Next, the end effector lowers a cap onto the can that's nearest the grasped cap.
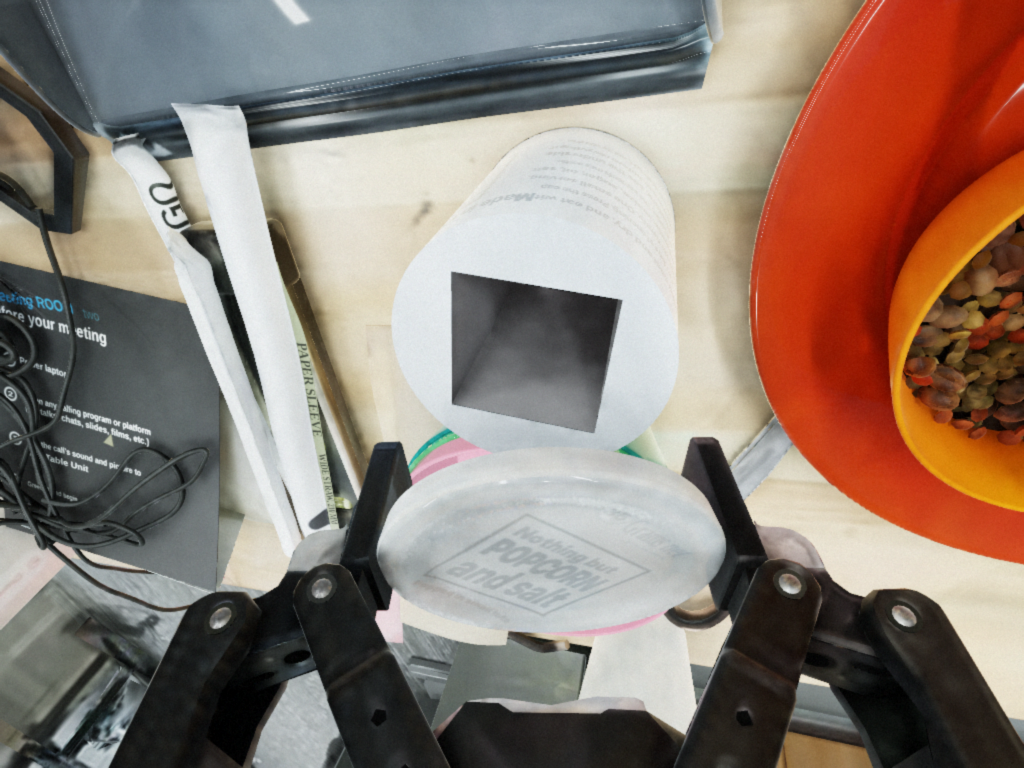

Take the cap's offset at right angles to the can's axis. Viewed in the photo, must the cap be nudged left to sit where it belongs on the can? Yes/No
Yes
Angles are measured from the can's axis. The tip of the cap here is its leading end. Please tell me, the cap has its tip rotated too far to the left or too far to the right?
Too far to the left.
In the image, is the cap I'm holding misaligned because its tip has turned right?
No
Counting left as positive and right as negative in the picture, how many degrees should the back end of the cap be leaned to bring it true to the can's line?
15°
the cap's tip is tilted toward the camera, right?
yes
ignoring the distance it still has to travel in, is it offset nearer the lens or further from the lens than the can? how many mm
further from the lens, 27.7 mm
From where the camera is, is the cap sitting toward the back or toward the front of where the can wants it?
back
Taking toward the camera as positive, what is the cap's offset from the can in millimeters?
-27.7 mm
